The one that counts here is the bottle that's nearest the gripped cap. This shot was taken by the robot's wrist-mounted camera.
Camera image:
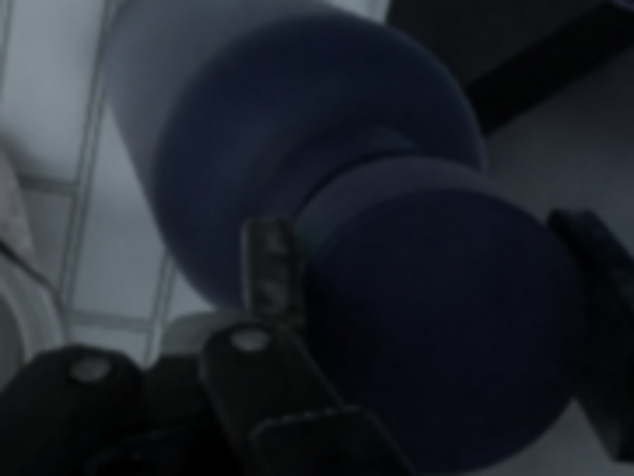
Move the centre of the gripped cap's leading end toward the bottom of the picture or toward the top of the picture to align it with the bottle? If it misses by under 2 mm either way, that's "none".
none
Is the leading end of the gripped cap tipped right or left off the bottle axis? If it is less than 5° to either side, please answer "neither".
right
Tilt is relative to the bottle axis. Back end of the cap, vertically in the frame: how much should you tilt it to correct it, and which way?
3°, down
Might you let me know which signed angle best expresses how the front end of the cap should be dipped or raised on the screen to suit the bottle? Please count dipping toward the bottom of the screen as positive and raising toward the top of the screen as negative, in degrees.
-3°
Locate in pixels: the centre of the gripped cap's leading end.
(405, 282)
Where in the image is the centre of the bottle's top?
(387, 250)
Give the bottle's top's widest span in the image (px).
208 px
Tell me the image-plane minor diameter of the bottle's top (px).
186 px
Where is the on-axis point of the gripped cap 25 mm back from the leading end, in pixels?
(436, 334)
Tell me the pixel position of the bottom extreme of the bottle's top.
(382, 347)
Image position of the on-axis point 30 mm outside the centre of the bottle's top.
(451, 314)
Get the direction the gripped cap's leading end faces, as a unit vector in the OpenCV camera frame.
[0.03, -0.21, 0.98]
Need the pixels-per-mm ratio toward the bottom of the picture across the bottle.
5.4
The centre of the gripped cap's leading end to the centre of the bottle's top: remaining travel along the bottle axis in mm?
15 mm
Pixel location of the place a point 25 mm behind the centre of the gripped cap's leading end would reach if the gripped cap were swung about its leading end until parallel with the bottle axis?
(465, 343)
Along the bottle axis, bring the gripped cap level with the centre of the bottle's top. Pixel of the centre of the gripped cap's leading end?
(378, 253)
